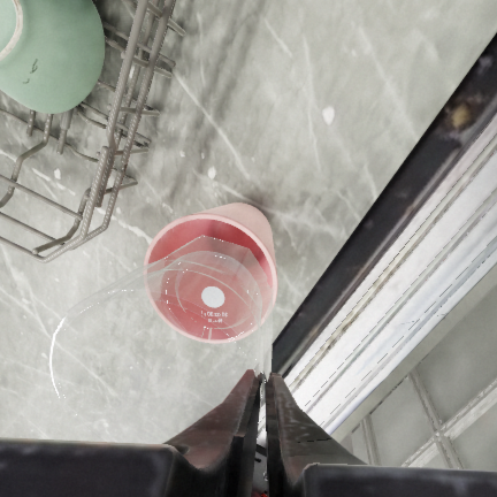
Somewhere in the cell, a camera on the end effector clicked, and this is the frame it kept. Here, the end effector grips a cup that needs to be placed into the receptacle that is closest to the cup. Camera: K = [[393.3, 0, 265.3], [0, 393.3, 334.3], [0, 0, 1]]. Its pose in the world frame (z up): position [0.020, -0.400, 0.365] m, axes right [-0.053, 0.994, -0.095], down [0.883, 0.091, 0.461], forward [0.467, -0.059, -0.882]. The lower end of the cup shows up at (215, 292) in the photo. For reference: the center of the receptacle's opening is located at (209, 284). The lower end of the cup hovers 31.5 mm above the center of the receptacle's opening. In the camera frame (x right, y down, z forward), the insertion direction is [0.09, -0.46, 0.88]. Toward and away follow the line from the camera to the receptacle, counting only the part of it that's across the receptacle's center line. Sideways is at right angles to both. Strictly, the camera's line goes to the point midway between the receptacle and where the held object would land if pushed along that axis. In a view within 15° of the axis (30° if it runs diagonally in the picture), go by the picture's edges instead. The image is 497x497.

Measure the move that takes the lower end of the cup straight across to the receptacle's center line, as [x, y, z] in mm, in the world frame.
[7.5, -10.8, 0.0]
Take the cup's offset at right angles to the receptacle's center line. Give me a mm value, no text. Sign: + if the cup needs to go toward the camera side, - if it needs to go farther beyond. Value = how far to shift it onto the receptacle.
-12
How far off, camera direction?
12 mm too close to the camera.
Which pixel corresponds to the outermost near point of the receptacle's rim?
(241, 230)
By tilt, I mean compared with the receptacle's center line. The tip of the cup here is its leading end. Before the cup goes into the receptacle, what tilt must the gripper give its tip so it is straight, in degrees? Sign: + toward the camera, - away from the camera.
-3.7°
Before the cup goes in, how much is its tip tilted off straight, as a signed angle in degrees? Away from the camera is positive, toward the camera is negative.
-3.7°
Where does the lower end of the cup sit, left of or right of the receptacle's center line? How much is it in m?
right, 0.006 m
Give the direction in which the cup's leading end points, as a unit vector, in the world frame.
[-0.05, 0.04, -1.00]
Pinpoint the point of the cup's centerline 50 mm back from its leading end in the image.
(189, 337)
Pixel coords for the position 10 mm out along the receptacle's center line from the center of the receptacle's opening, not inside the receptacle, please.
(206, 289)
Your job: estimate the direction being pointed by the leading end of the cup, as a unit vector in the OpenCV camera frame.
[0.13, -0.51, 0.85]
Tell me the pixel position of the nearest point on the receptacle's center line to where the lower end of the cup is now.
(197, 303)
